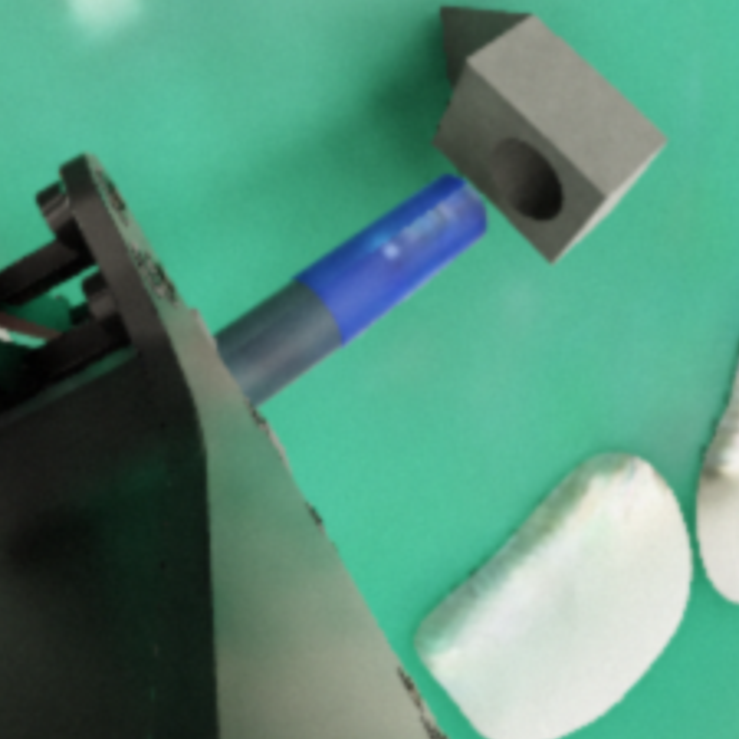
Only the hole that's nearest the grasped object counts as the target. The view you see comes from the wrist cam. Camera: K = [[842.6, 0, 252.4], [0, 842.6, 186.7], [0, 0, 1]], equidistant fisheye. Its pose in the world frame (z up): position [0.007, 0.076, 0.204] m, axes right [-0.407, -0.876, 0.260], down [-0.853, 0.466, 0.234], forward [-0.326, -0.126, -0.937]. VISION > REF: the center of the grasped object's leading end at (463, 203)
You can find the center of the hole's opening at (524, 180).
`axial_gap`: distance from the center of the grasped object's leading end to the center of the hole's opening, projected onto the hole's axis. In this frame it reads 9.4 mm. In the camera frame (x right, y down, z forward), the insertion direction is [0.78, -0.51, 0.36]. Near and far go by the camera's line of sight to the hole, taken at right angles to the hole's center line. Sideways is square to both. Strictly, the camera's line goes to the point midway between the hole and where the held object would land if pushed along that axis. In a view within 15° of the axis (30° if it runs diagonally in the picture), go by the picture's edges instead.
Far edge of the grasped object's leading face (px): (449, 215)
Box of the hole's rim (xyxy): [488, 137, 563, 220]
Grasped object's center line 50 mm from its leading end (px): (285, 335)
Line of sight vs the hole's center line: 54°
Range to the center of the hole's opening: 18.2 cm
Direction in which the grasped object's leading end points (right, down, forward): [0.79, -0.51, 0.34]
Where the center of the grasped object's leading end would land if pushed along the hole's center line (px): (491, 182)
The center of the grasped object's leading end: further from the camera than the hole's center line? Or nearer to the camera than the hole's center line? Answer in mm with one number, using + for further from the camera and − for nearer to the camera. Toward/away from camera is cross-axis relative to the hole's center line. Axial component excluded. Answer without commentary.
10
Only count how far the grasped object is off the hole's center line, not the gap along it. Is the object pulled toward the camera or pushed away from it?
pushed
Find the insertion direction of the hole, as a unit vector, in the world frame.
[0.00, -0.97, -0.26]
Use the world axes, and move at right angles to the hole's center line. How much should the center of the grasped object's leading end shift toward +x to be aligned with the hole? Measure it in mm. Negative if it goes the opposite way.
2
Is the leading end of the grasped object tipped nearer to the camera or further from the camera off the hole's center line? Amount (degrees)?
Nearer, 1°
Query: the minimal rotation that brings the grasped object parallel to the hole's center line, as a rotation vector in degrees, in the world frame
[1, 0, 0]
